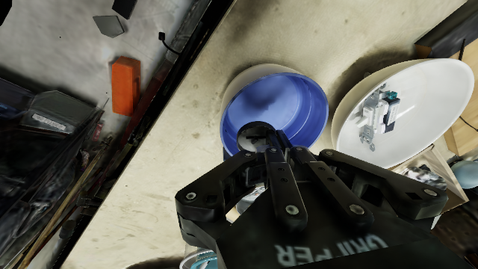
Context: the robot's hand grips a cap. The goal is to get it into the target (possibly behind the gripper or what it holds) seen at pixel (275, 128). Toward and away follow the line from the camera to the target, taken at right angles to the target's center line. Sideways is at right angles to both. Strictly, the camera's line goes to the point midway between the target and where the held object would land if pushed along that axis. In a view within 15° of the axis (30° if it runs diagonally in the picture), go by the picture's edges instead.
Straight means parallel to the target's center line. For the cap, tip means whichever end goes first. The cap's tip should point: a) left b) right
a
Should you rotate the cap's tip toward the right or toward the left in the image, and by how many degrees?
Toward the left, 9°
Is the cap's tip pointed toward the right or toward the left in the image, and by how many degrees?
Toward the right, 9°
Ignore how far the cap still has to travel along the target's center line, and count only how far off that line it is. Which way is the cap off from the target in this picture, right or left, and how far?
Left, 19.5 mm
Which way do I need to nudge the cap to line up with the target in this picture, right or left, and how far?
Right, 19.5 mm
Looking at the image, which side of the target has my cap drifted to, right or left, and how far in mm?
Left, 19.5 mm
